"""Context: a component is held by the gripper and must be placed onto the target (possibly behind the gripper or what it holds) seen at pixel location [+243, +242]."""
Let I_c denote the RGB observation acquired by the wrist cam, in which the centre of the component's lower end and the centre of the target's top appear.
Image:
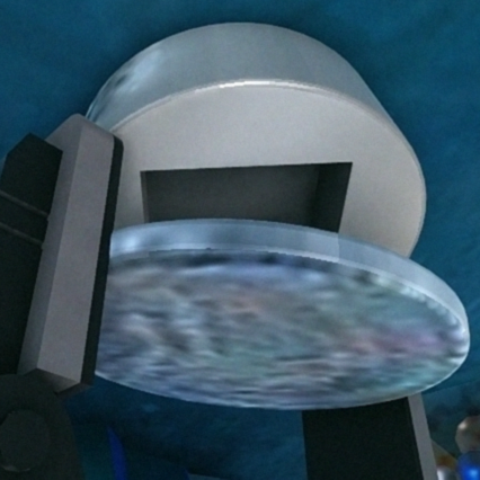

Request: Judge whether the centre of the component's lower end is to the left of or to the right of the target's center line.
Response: Left
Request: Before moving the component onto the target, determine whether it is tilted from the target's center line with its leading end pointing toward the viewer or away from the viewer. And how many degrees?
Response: Toward, 15°
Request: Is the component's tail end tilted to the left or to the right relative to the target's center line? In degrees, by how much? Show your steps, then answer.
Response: Leading end at x=243, y=323
10 mm back along its center line: x=239, y=387
If it were straight, that would be at x=251, y=379
The difference has a component of 13.7 px to the left
At about 6.82 px/mm, that's 13.7 / 6.82 = 2.0 mm
Its tail end leans asin(2.0 / 10) = 12° that way, so its leading end points to the right
Answer: Left, 12°
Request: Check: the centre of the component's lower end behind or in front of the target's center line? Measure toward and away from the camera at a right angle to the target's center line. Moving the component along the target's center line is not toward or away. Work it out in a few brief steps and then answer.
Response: Leading end at x=243, y=323, target at x=243, y=242
Gap along the axis ≈ 12.2 mm
Pushed straight on, it lands at x=235, y=266
Its miss has a component of 22.7 px away from the viewer
Scale that way ≈ 4.1 px/mm
Offset = 22.7 / 4.1 = 5.5 mm
Answer: Behind
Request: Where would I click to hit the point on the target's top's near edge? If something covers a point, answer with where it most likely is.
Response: x=219, y=82
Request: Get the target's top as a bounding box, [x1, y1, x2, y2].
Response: [54, 80, 427, 351]
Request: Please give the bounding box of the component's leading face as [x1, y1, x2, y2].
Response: [37, 214, 465, 386]
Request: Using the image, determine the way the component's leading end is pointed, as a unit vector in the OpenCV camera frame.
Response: [0.10, -0.84, 0.53]
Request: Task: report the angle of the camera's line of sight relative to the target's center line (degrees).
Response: 46°
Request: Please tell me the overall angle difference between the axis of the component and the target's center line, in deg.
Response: 19°
